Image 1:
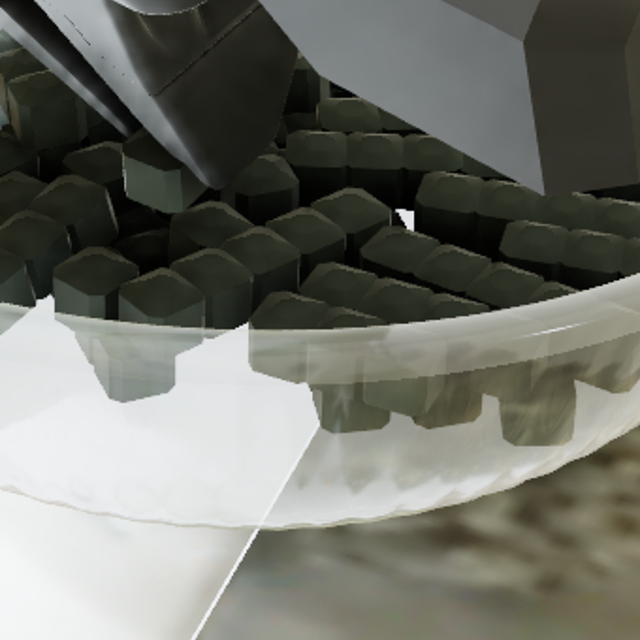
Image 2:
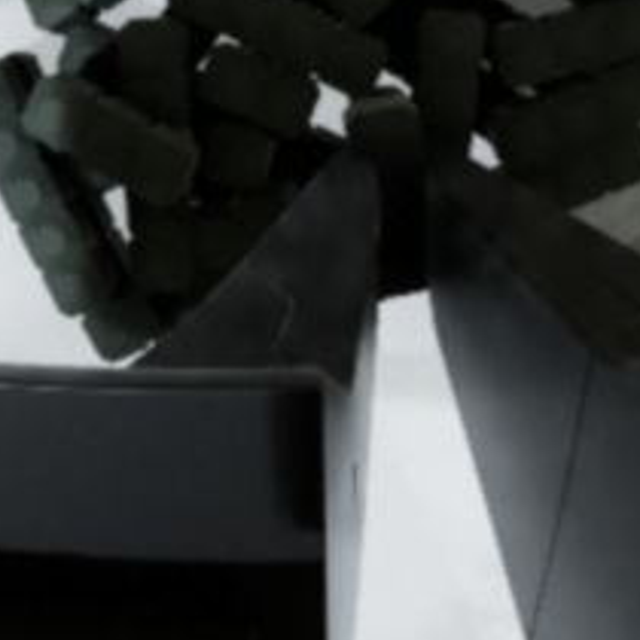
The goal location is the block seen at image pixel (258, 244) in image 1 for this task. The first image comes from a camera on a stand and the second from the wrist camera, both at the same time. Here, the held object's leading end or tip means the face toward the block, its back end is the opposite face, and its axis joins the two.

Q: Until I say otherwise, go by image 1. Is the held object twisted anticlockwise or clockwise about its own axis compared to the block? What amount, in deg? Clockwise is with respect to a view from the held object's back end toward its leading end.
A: 18° anticlockwise

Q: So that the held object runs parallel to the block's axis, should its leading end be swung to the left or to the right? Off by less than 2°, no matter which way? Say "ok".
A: Left

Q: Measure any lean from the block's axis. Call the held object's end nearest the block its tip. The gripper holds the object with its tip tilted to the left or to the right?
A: The tip is tilted to the right.

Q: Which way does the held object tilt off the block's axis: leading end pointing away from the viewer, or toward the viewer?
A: Away

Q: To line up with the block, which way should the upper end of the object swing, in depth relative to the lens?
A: Away from the lens

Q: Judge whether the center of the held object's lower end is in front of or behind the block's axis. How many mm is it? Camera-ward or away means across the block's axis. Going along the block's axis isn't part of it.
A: 3.5 mm behind

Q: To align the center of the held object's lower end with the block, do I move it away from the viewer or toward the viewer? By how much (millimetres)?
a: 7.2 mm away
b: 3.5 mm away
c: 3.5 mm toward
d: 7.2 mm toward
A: c
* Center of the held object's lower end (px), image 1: (203, 153)
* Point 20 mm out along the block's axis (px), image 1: (261, 106)
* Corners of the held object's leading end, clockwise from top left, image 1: (118, 193), (227, 93), (285, 115), (176, 217)
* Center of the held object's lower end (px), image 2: (391, 187)
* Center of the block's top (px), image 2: (440, 152)
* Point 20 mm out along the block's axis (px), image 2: (463, 182)
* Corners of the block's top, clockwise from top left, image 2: (425, 7), (489, 14), (452, 289), (390, 283)
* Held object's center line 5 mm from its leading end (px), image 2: (396, 200)
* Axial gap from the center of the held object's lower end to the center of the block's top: 10.9 mm
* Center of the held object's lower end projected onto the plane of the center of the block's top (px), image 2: (385, 170)
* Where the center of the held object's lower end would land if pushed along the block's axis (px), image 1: (202, 227)
